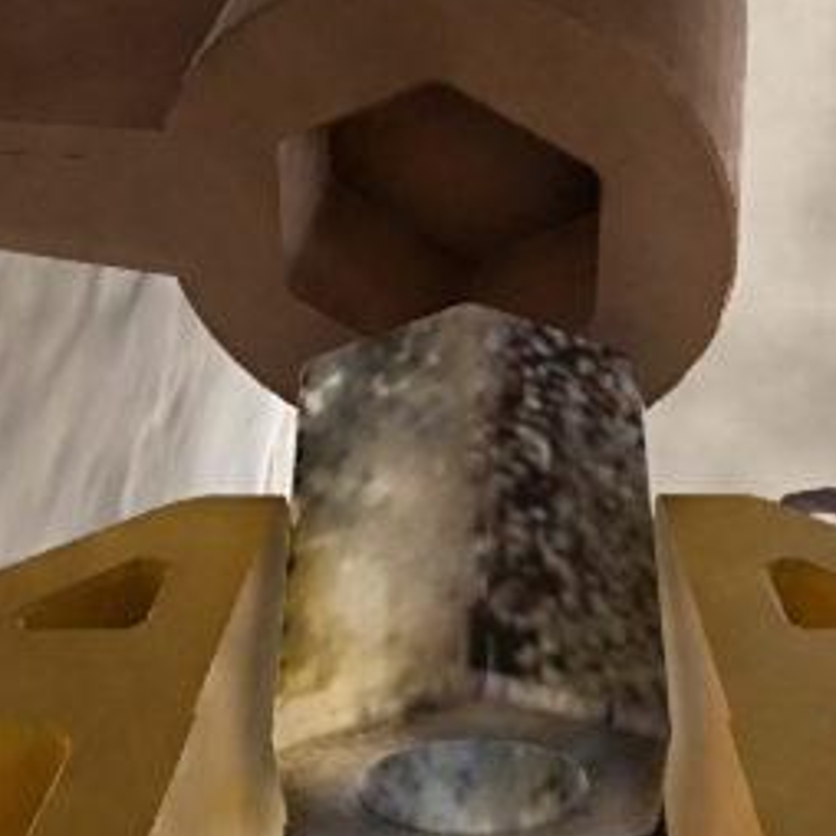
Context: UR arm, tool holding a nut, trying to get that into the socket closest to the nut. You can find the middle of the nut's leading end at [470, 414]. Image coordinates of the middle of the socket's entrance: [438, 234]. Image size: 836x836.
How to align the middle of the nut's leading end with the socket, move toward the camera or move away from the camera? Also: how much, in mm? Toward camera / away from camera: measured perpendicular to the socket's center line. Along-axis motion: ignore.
Toward, 3.4 mm
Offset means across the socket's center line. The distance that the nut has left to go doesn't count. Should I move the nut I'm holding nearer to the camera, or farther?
I should move it nearer.
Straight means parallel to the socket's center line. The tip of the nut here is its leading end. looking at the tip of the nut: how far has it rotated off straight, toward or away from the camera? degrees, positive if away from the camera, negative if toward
-13°
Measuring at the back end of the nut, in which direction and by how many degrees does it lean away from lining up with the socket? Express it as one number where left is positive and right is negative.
-12°
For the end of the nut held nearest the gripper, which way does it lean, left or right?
right
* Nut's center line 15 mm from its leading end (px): [472, 704]
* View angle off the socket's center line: 39 deg
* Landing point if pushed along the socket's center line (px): [497, 300]
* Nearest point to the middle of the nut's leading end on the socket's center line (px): [405, 344]
